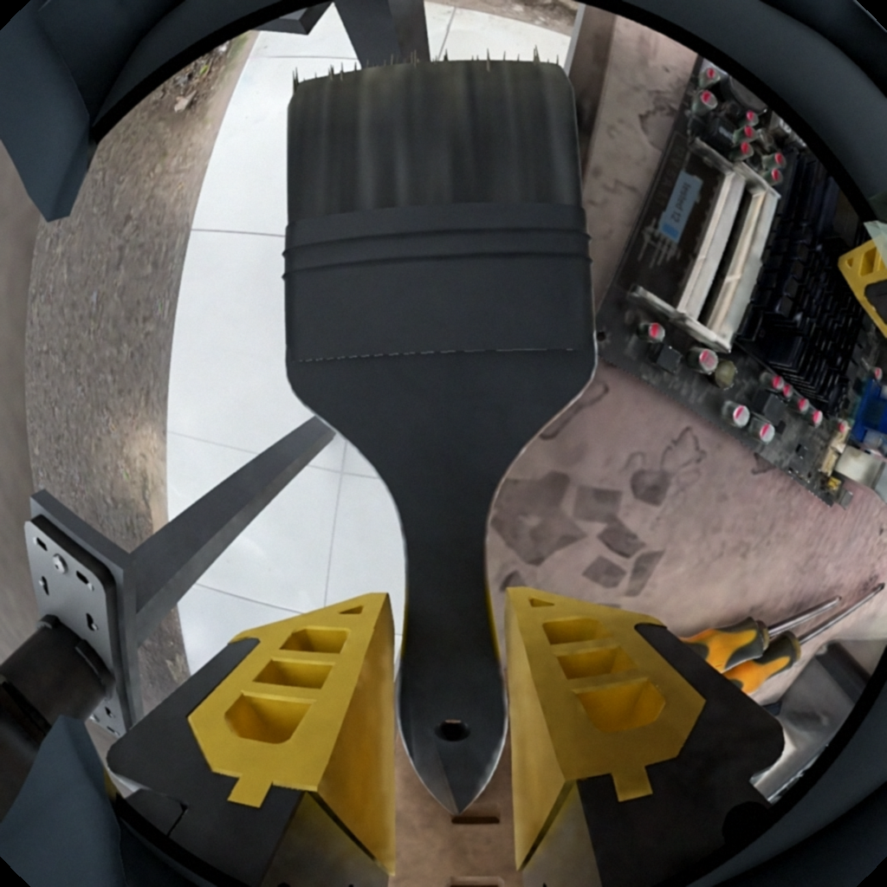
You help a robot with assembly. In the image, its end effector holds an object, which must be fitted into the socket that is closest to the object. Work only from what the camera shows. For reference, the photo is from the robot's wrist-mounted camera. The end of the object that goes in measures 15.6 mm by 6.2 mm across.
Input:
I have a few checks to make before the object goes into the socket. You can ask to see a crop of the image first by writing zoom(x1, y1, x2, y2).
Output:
zoom(380, 700, 540, 860)
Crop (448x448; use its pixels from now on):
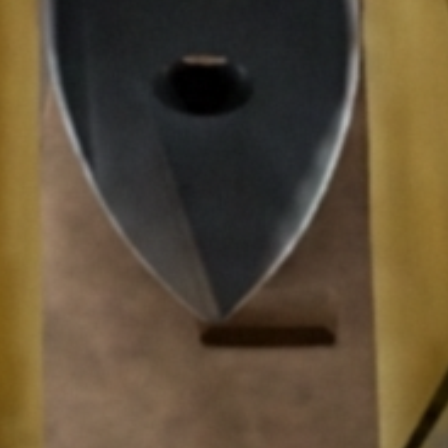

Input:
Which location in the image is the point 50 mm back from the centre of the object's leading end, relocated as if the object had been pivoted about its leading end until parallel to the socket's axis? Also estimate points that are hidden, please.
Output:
[205, 119]

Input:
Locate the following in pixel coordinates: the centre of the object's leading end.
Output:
[214, 309]

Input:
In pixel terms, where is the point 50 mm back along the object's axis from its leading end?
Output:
[204, 74]

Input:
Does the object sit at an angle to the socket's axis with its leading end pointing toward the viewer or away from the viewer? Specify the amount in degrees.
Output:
Toward, 7°

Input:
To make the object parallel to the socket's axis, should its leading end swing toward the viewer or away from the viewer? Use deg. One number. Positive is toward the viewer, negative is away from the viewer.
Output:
-7

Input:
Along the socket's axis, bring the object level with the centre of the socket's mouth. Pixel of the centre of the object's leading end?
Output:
[215, 323]

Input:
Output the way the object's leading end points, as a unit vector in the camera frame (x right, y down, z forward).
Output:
[0.04, 0.99, 0.17]

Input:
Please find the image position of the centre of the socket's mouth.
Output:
[269, 317]

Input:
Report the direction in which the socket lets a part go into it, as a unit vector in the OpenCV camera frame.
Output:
[0.04, 0.96, 0.28]

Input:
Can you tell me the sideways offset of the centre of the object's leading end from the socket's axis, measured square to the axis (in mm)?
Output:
6.9 mm

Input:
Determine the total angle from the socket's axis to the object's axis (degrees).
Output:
7°
